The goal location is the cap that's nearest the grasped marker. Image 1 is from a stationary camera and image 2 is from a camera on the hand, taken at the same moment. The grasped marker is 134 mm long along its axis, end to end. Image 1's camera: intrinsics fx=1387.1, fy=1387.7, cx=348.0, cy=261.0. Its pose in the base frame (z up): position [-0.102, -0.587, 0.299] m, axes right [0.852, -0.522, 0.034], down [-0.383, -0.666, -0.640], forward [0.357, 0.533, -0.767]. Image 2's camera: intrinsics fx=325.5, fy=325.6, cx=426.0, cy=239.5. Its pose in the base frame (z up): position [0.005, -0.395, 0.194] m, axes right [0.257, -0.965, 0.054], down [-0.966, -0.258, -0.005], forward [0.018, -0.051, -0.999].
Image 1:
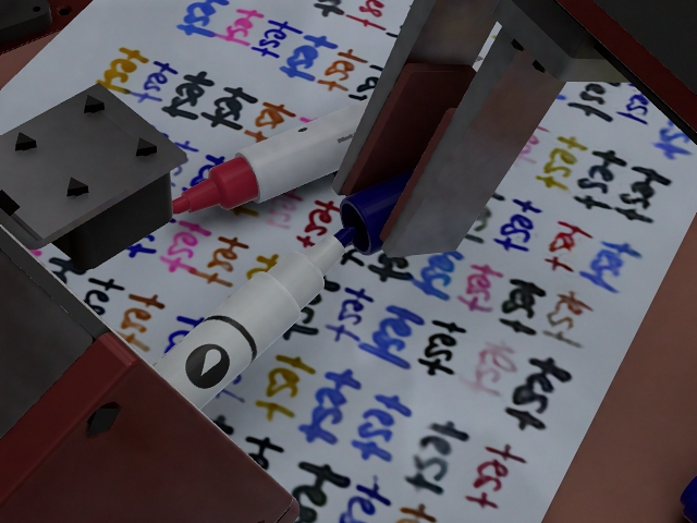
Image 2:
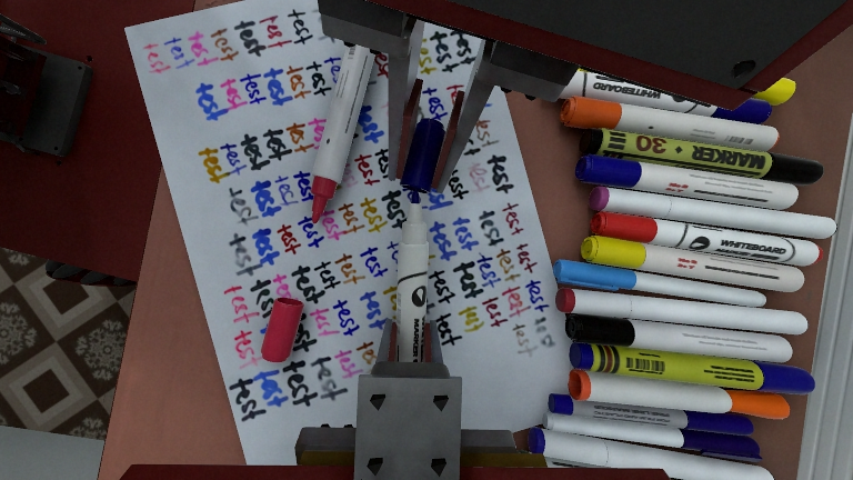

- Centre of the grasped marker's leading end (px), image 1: (355, 227)
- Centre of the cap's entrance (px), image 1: (355, 227)
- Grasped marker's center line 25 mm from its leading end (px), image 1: (285, 289)
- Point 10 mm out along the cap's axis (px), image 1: (321, 242)
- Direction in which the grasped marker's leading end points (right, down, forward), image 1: [0.71, -0.64, 0.31]
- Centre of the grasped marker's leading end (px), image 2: (415, 189)
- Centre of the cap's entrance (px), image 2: (414, 189)
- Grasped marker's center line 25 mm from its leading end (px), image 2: (413, 238)
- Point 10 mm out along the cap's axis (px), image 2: (409, 208)
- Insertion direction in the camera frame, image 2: [0.26, -0.97, 0.01]
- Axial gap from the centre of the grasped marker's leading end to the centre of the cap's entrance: 0.3 mm
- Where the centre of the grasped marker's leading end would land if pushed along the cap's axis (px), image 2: (415, 189)
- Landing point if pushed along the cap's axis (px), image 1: (356, 226)

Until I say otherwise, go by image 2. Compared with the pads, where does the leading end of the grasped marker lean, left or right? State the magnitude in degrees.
0°

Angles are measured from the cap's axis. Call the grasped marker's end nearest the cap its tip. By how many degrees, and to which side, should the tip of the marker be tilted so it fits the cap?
13° to the right

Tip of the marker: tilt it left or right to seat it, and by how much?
Right by 13°

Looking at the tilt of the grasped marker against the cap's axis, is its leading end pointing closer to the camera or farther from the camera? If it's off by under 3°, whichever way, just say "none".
Closer

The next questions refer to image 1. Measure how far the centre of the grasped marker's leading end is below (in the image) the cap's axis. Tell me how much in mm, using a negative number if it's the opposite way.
-0.1

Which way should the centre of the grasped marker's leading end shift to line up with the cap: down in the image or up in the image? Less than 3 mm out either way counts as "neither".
neither
